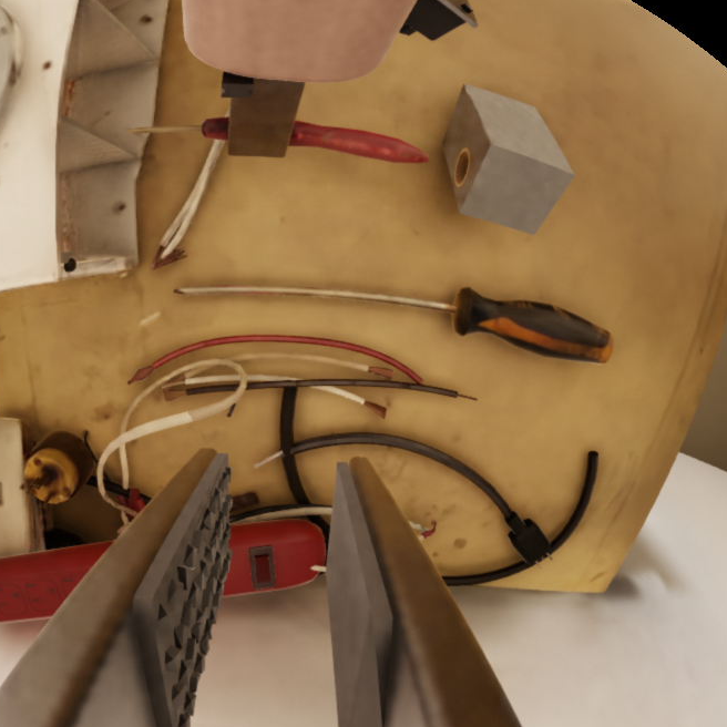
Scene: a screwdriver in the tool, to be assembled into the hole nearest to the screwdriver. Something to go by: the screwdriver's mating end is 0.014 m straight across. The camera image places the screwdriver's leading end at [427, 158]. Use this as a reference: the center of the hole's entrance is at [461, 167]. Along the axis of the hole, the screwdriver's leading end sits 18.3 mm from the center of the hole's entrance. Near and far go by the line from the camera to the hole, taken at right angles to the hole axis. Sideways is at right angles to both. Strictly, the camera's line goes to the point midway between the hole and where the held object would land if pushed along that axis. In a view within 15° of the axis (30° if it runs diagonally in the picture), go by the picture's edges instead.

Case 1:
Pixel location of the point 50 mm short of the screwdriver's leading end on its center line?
[329, 137]
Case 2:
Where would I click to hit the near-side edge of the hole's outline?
[467, 168]
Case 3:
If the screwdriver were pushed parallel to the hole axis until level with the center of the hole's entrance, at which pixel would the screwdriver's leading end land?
[461, 167]
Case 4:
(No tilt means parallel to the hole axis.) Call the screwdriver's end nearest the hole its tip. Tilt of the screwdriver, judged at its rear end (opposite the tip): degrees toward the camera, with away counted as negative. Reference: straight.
10°
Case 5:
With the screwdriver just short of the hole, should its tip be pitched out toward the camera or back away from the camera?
Out toward the camera
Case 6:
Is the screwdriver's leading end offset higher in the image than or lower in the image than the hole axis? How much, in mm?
Higher, 0.1 mm
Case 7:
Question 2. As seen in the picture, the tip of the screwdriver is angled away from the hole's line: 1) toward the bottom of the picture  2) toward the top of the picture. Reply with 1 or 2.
1
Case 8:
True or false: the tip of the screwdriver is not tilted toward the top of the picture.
True
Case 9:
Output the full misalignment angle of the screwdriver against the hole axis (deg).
10°
